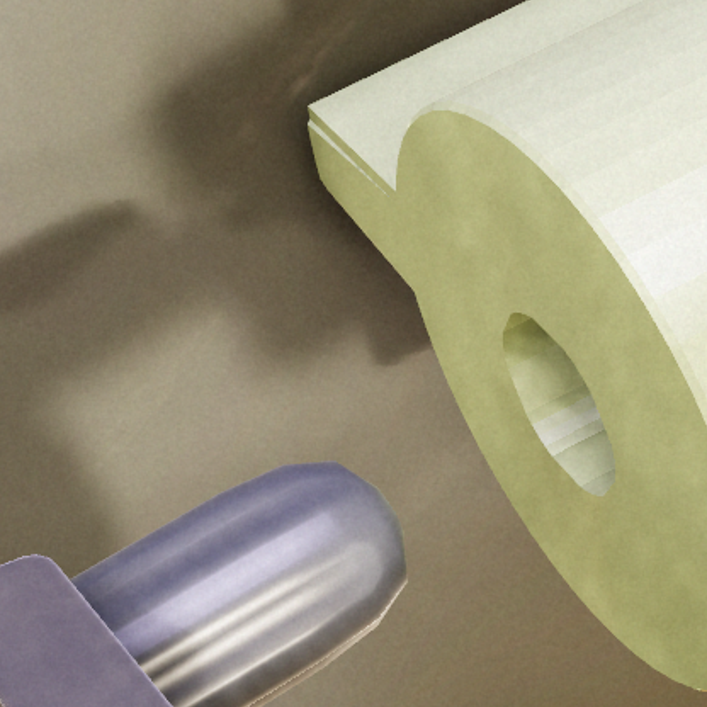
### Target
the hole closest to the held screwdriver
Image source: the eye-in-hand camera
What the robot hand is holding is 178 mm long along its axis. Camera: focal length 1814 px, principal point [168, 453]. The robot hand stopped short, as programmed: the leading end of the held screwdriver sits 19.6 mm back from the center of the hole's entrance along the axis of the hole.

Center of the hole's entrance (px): [557, 404]
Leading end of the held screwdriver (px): [388, 509]
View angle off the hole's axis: 71.3°
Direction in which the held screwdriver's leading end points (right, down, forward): [0.86, -0.51, 0.07]
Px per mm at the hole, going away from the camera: 3.6
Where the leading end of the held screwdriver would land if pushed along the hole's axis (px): [581, 410]
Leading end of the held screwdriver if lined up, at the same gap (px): [369, 501]
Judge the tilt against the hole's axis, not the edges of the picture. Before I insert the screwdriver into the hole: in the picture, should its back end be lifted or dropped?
Lifted
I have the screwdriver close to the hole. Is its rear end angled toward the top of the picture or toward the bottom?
Bottom
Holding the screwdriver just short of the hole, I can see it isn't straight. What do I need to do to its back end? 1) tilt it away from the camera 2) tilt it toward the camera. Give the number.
2
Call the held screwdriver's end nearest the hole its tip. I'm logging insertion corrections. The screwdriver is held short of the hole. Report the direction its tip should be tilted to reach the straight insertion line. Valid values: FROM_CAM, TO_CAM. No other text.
FROM_CAM
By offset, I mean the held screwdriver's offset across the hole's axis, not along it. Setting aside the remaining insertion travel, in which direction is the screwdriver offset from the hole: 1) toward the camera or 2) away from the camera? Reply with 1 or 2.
1
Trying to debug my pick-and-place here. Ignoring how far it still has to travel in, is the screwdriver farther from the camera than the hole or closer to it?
Closer
